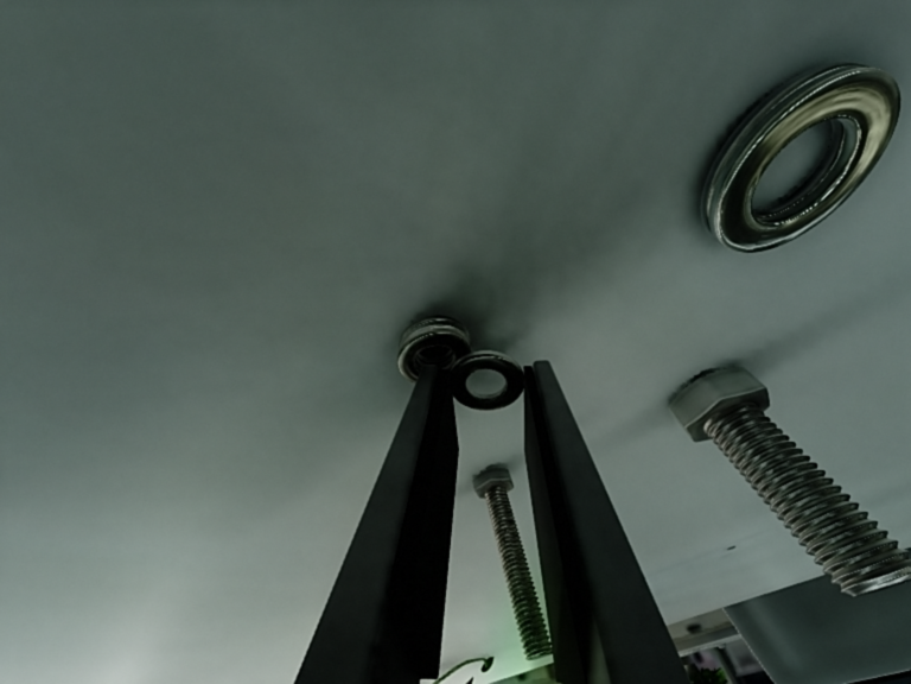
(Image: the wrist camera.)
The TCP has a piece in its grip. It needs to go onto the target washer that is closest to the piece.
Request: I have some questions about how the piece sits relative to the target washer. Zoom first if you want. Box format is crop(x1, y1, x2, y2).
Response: crop(340, 250, 610, 520)
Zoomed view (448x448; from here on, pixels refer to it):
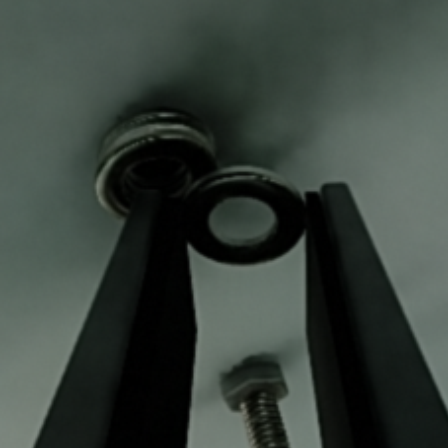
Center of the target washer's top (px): [158, 184]
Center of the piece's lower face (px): [242, 214]
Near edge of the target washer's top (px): [142, 138]
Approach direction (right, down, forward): [-0.18, -0.65, 0.74]
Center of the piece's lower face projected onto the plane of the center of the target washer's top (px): [234, 190]

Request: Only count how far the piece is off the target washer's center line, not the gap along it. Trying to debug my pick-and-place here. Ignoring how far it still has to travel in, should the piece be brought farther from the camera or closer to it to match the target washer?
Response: Closer

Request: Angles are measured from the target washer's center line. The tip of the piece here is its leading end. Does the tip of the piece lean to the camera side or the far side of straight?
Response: It leans to the far side, by 8°.

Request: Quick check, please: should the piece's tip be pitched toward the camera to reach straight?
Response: Yes
